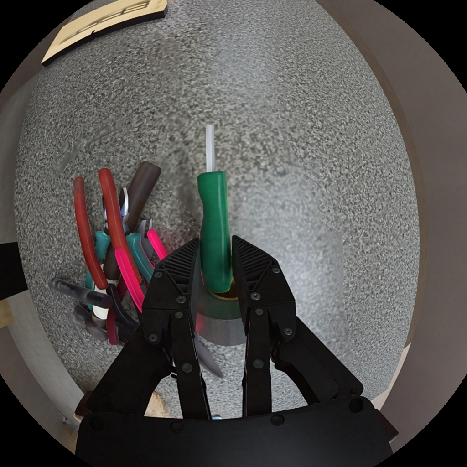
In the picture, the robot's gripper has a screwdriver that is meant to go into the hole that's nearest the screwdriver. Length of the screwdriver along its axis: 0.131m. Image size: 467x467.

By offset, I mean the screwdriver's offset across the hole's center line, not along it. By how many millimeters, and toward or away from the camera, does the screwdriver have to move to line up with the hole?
4 mm away from the camera.
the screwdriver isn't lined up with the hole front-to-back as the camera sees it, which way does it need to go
back, away from the camera
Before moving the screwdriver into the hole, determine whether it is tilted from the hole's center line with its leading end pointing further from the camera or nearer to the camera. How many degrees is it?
Nearer, 12 degrees
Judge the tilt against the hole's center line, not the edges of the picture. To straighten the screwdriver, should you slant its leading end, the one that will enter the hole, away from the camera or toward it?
away
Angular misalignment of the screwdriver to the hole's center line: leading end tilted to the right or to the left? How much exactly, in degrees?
Right, 1 degree
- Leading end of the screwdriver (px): [219, 289]
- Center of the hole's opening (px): [227, 287]
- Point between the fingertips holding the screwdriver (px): [216, 250]
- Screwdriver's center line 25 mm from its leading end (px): [217, 262]
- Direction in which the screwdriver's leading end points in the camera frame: [0.04, 0.97, 0.25]
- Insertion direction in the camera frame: [0.01, 0.90, 0.44]
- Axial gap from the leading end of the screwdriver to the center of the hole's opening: 2 mm
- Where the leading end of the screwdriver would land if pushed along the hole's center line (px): [219, 291]
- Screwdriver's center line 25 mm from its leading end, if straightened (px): [218, 266]
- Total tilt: 12 degrees
